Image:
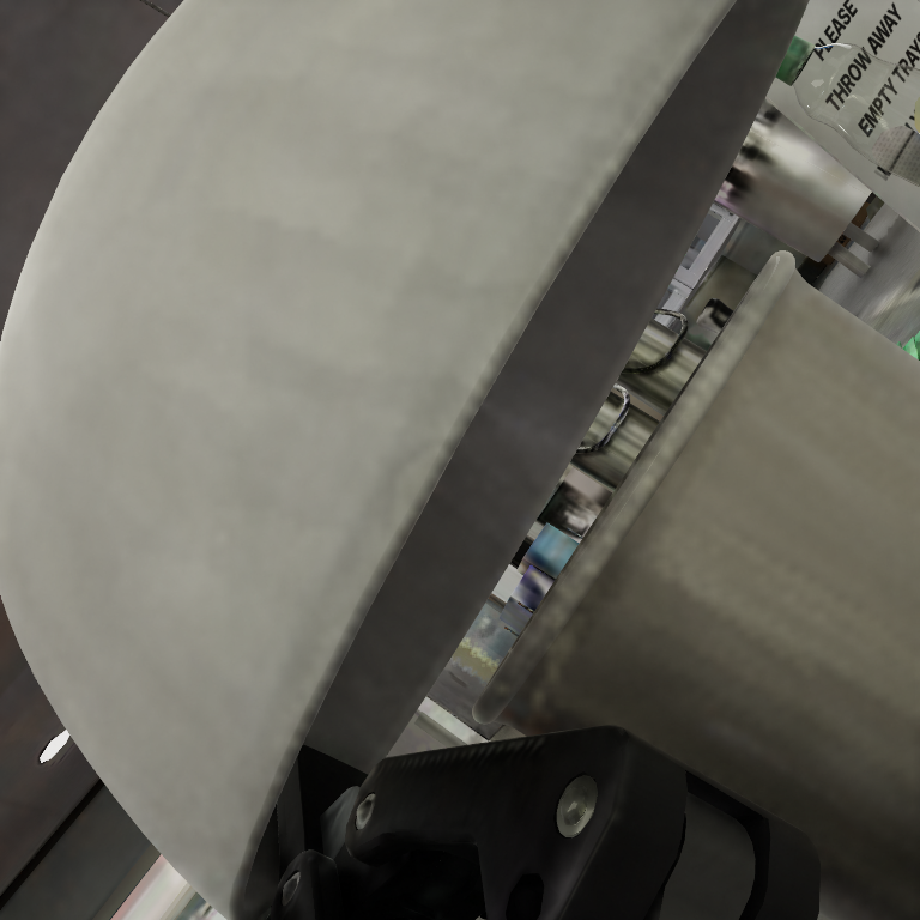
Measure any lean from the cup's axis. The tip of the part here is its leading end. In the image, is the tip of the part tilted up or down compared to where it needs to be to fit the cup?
up
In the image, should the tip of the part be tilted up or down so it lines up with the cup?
down
